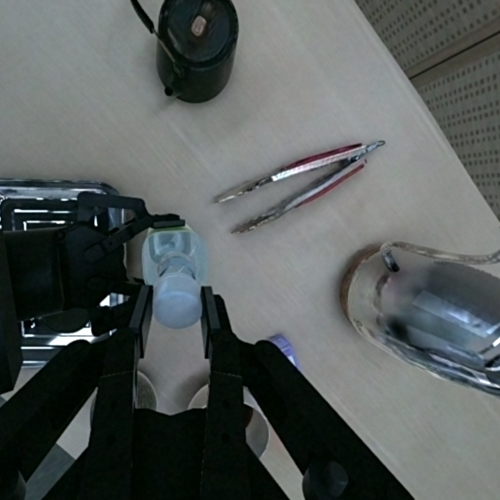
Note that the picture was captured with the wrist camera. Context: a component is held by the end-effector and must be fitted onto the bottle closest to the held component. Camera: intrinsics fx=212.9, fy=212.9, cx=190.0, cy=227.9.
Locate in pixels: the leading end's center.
(176, 290)
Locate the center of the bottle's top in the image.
(177, 280)
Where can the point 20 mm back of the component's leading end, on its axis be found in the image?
(174, 312)
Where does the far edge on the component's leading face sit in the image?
(175, 307)
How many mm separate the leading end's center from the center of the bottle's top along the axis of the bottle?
5.7 mm
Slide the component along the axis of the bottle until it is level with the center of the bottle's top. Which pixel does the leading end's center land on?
(176, 287)
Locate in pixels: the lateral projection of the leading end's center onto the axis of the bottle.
(177, 284)
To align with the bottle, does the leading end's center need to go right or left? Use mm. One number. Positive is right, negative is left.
+0.8
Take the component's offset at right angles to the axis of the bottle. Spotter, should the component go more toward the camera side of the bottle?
Yes
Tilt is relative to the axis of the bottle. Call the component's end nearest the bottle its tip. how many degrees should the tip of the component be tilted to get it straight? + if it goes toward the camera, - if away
-17.1°
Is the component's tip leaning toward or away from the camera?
It's leaning toward the camera.
